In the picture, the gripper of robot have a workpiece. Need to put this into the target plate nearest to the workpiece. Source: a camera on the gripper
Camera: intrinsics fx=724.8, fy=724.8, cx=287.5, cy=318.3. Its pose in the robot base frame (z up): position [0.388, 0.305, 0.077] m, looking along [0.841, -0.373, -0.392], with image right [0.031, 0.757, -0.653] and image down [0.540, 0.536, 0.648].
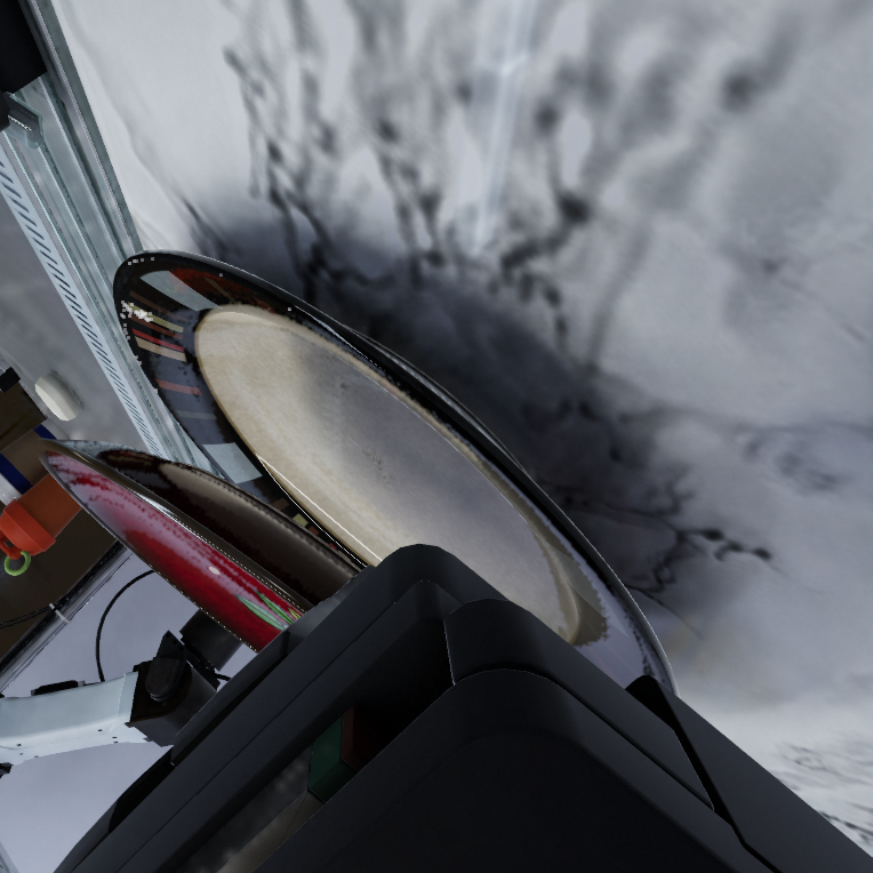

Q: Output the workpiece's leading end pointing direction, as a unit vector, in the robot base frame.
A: [-0.01, -0.11, -0.99]

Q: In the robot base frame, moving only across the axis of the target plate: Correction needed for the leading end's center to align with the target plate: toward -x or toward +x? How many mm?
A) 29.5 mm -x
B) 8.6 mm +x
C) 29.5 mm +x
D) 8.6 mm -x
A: C

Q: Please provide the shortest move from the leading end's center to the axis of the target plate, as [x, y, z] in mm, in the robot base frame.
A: [29.5, -6.8, 0.0]

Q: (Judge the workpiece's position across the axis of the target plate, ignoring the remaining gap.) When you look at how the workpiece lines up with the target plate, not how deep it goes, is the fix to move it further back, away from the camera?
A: Yes

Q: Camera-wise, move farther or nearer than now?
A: Farther

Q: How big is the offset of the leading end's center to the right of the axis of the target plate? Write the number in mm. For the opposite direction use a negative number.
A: 1.6

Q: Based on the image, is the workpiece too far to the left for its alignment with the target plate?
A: No

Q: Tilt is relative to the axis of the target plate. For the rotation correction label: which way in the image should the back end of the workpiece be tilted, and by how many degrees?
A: Left, 6°
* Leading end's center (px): (298, 568)
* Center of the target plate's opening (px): (340, 510)
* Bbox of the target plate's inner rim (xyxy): [122, 268, 656, 742]
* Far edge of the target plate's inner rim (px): (303, 555)
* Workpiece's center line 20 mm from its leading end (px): (258, 629)
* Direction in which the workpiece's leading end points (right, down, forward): [0.57, -0.71, 0.42]
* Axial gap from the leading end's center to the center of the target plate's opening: 29.6 mm
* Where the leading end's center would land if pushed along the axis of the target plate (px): (360, 494)
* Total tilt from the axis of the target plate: 6°
